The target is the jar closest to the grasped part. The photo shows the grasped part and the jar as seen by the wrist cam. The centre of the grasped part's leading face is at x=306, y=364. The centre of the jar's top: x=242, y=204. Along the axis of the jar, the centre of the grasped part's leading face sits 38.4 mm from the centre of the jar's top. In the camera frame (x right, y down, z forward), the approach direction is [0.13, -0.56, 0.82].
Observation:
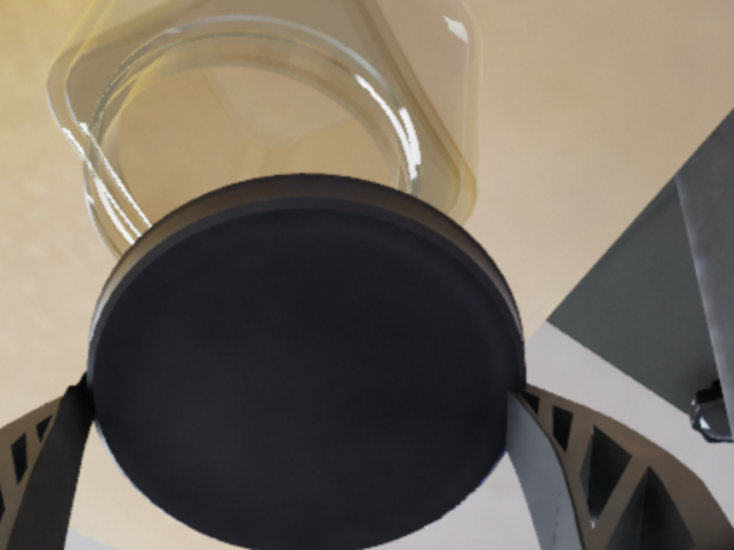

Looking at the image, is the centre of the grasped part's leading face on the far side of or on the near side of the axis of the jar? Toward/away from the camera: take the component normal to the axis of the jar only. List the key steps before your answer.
Leading end at x=306, y=364, jar at x=242, y=204
Gap along the axis ≈ 38.4 mm
Pushed straight on, it lands at x=332, y=234
Its miss has a component of 7.0 px to the far side
Scale that way ≈ 4.19 px/mm
Offset = 7.0 / 4.19 = 1.7 mm
Final answer: Far side
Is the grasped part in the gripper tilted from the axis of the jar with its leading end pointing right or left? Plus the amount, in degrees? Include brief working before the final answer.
Leading end at x=306, y=364
10 mm back along its center line: x=306, y=400
If it were straight, that would be at x=298, y=405
The difference has a component of 6.5 px right
At about 6.17 px/mm, that's 6.5 / 6.17 = 1.1 mm
Its tail end leans asin(1.1 / 10) = 6° that way, so its leading end points left
Final answer: Left, 6°
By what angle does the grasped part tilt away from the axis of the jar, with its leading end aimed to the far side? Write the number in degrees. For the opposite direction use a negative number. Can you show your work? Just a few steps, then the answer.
If it were straight, the grasped part would be seen about 42° from end-on
It's seen about 35° from end-on
Its tail end leans 42 - 35 = 7° to the near side, so its leading end points to the far side
Final answer: 7
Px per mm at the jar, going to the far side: 4.2
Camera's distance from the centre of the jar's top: 23.4 cm
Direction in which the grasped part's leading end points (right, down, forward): [0.00, -0.47, 0.88]
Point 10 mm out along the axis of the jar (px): x=233, y=233
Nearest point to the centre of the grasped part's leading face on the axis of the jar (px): x=202, y=330
